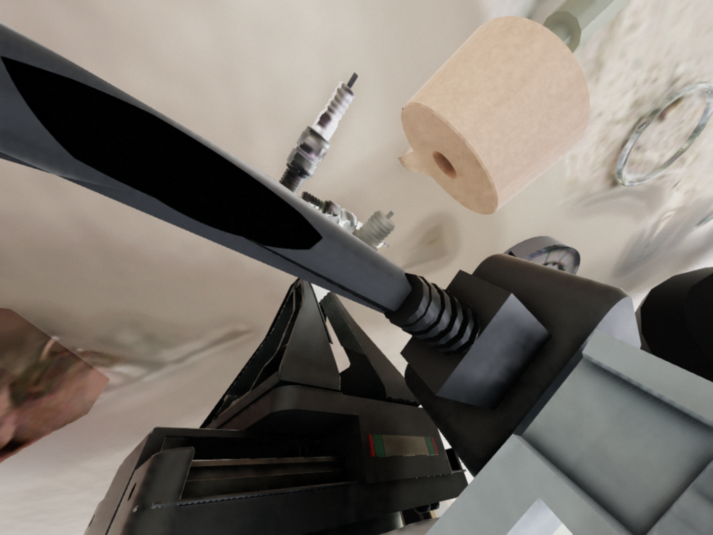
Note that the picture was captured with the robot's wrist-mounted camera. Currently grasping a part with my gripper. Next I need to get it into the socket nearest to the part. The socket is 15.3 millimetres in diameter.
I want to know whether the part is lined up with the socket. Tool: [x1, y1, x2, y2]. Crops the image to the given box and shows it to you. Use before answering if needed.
[330, 100, 490, 260]
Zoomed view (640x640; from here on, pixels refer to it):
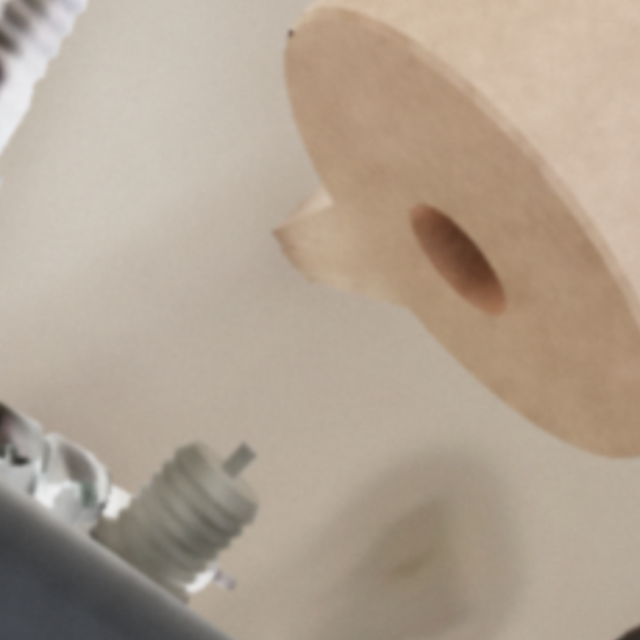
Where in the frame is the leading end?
[252, 446]
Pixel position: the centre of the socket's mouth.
[456, 260]
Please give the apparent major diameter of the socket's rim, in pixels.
141
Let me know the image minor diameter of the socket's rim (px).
46
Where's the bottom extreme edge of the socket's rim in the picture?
[501, 314]
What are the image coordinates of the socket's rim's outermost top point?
[411, 206]
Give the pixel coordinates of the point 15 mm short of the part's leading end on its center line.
[167, 535]
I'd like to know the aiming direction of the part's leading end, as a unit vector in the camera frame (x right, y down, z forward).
[0.65, -0.65, -0.40]
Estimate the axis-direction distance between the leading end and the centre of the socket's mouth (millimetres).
29.1
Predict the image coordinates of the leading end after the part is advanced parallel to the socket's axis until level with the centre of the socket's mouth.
[452, 262]
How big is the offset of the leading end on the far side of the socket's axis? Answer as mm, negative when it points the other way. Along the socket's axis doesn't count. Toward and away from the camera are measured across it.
1.6
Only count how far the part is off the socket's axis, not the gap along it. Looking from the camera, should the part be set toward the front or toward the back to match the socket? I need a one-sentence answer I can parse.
It should be set toward the front.
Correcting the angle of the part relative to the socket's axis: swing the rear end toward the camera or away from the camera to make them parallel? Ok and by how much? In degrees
9° toward
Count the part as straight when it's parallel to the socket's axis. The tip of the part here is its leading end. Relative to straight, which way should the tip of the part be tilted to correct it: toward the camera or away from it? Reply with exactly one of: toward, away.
away
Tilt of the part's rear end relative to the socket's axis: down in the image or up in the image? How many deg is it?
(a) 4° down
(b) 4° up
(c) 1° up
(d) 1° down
a
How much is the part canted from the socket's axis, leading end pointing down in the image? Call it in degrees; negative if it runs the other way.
-4
